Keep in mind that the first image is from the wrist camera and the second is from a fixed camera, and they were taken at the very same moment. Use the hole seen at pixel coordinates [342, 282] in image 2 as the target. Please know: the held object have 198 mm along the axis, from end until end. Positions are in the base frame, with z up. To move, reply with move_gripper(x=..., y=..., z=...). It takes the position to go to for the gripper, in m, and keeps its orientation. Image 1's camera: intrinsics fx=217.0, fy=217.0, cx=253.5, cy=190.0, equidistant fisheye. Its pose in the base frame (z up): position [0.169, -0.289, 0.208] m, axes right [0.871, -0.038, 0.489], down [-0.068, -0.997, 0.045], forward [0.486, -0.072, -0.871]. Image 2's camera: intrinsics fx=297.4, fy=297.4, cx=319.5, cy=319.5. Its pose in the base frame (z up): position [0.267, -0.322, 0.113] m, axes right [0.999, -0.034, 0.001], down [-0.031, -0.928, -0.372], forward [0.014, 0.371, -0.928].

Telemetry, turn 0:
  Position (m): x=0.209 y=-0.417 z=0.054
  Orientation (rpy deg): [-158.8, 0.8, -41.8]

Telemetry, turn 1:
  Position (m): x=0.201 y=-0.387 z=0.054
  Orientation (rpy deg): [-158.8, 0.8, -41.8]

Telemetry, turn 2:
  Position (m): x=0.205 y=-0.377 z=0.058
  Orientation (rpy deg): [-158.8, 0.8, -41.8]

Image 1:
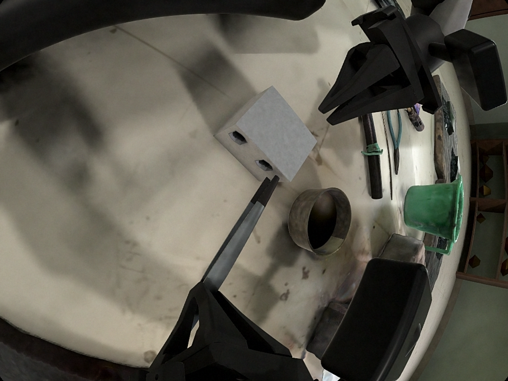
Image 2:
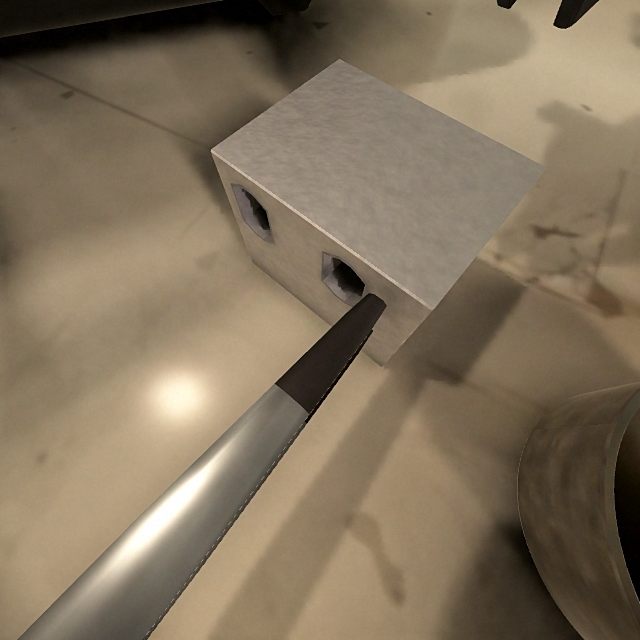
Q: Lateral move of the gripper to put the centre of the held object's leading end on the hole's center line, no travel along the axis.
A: move_gripper(x=0.196, y=-0.368, z=0.054)
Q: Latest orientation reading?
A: [-158.8, 0.8, -41.8]
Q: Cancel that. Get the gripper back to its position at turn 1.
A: move_gripper(x=0.201, y=-0.387, z=0.054)
